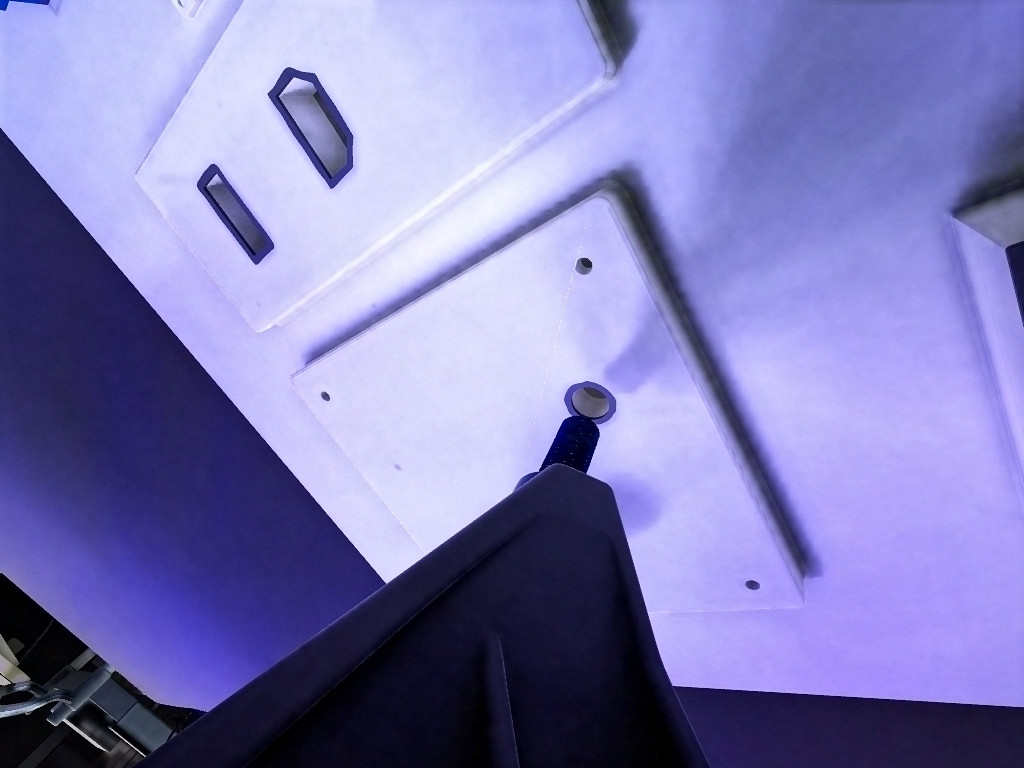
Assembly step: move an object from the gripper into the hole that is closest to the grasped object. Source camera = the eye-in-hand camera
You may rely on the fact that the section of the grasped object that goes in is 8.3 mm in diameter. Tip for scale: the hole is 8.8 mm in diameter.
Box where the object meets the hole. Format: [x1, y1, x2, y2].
[510, 330, 670, 490]
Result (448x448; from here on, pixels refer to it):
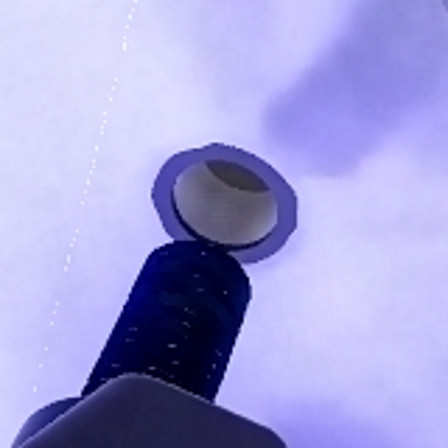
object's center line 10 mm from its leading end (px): [159, 368]
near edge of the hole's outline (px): [241, 165]
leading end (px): [196, 281]
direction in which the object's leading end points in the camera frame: [0.37, -0.52, 0.77]
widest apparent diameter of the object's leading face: 112 px
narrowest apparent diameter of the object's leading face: 84 px

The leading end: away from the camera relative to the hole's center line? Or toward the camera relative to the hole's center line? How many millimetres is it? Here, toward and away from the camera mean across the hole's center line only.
toward, 2 mm
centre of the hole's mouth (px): [223, 206]
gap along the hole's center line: 12 mm

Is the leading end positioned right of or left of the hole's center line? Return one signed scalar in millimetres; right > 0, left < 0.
0

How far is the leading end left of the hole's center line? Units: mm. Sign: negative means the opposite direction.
0
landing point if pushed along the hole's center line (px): [235, 193]
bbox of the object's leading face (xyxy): [143, 236, 252, 325]
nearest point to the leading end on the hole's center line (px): [184, 294]
